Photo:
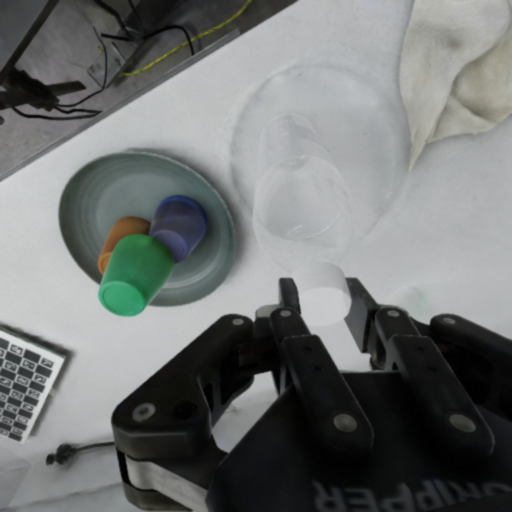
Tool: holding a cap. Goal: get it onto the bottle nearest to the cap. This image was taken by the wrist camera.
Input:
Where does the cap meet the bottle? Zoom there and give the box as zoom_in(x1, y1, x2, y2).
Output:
zoom_in(260, 190, 380, 310)
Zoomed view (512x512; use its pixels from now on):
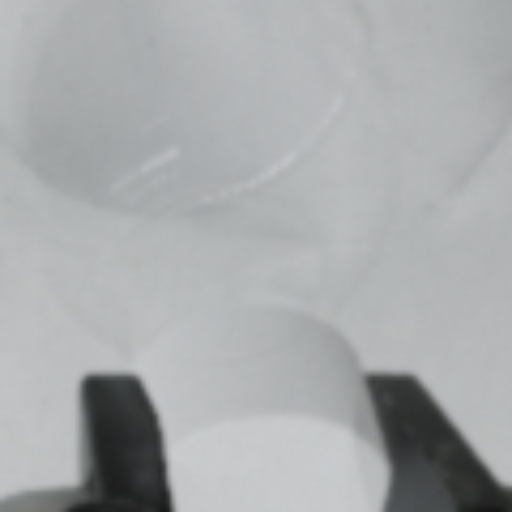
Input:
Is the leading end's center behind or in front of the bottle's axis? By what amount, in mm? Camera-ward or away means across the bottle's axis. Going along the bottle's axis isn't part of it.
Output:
behind, 1.7 mm
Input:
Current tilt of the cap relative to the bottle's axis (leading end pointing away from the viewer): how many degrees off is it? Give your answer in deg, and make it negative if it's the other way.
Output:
-8
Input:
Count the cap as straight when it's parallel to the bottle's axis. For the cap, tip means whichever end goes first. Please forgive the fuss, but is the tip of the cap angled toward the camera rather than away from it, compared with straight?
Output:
Yes
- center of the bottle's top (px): (223, 299)
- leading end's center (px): (240, 395)
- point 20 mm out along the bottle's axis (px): (242, 389)
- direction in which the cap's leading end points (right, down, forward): [0.00, -0.65, 0.76]
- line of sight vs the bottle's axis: 34°
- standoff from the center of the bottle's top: 18.8 mm
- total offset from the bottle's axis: 1.7 mm
